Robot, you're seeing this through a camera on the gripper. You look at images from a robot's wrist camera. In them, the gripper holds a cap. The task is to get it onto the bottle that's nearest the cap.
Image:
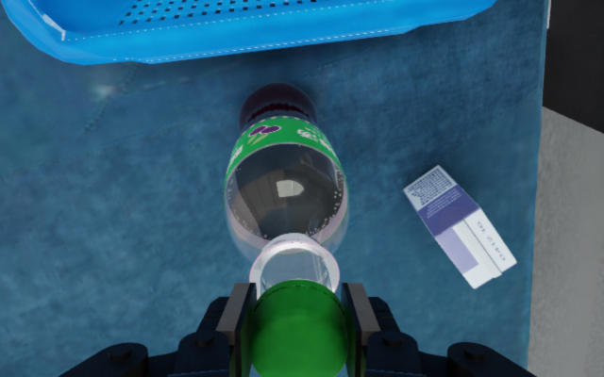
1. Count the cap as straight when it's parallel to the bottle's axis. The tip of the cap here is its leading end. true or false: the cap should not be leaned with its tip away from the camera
true
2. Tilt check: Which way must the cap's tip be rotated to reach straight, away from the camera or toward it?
The tip must be rotated 5° toward the camera.
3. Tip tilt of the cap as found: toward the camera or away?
As found, the tip is tilted 5° away from the camera.
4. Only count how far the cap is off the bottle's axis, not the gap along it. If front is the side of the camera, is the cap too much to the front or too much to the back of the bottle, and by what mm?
Too much to the back, 2.4 mm.
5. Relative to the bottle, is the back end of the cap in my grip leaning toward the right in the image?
No
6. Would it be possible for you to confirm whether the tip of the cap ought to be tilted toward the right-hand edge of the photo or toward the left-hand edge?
It ought to be tilted toward the left-hand edge.
